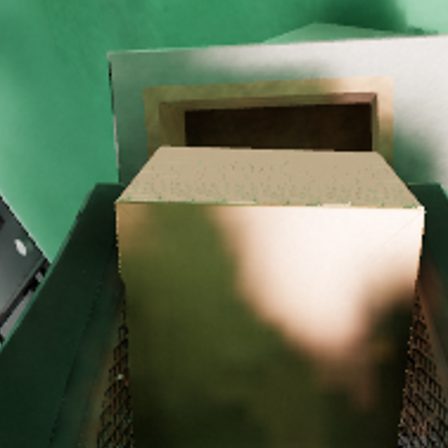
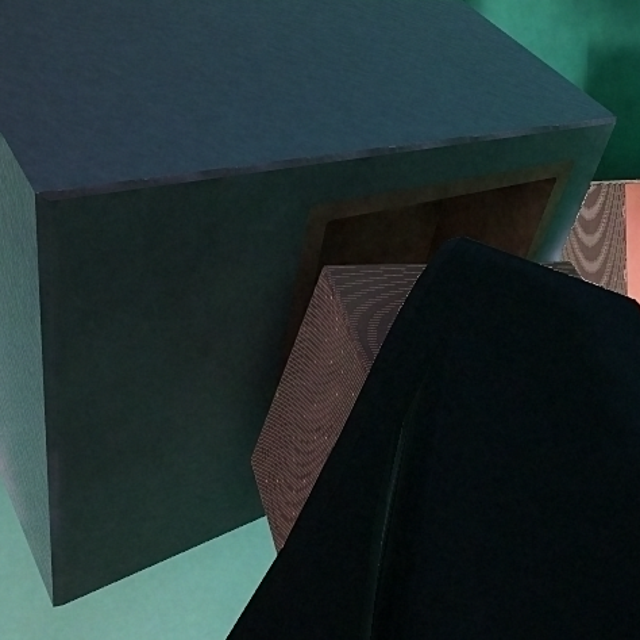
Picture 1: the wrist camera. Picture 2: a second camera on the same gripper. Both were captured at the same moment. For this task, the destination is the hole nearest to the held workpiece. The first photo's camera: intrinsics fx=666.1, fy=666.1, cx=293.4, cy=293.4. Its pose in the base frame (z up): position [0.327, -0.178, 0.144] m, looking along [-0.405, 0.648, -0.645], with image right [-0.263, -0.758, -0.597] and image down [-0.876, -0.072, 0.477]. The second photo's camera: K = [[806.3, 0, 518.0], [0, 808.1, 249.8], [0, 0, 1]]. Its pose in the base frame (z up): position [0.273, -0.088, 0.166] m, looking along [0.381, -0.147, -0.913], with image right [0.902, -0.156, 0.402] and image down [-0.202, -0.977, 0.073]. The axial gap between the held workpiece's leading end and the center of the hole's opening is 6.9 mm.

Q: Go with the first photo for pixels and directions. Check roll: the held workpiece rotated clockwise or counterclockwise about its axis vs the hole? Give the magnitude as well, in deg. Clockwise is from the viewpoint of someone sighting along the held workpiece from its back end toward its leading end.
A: Clockwise, 4 degrees
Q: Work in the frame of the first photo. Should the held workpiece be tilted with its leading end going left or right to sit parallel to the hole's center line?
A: Right
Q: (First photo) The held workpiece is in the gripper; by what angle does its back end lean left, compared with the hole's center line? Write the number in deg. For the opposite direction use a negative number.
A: -5
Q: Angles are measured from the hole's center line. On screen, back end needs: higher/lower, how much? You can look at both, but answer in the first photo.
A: Higher, 12°
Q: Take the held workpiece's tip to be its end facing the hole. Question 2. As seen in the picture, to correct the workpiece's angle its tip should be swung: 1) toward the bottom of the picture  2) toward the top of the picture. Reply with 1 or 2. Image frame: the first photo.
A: 1
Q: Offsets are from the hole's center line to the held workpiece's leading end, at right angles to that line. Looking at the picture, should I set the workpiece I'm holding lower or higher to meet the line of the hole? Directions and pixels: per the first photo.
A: higher
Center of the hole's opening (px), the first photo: [271, 203]
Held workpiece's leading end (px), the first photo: [268, 249]
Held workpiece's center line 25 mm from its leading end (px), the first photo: [268, 321]
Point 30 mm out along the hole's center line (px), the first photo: [247, 219]
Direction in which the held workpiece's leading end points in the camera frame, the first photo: [-0.04, -0.39, 0.92]
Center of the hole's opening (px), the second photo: [421, 308]
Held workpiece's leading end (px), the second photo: [410, 359]
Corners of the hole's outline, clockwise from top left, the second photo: [326, 221], [557, 176], [484, 365], [281, 443]
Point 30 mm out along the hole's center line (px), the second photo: [584, 493]
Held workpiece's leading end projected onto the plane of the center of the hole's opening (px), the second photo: [378, 320]
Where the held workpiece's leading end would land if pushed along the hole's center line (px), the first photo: [272, 244]
